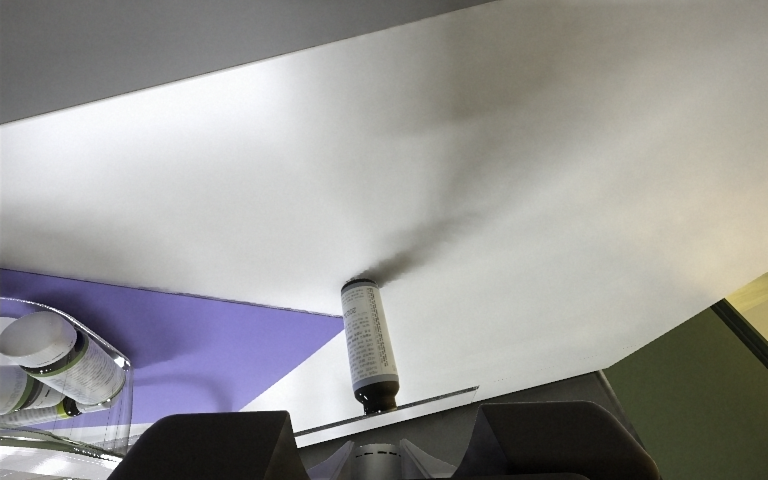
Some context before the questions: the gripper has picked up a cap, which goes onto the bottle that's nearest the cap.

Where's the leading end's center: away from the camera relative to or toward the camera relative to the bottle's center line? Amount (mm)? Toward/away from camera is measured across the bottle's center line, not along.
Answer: Can't tell exactly from this view: somewhere between 4 mm toward and 8 mm away. A closer look or another angle would help.
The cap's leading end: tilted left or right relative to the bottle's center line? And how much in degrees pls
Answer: Right, 9.2°
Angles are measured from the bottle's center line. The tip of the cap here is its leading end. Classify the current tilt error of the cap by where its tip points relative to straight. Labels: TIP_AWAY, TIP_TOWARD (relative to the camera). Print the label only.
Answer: TIP_AWAY
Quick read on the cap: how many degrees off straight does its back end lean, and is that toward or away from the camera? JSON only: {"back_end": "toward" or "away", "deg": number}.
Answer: {"back_end": "toward", "deg": 10.2}
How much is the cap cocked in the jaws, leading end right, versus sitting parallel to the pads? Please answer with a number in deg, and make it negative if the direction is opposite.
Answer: 0.3
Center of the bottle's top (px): (380, 411)
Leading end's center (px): (377, 450)
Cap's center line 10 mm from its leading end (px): (377, 478)
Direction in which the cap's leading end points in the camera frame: [-0.03, -0.67, 0.74]
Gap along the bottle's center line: 15 mm
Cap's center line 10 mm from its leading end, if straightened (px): (381, 478)
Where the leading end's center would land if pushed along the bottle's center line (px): (371, 413)
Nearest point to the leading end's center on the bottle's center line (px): (387, 448)
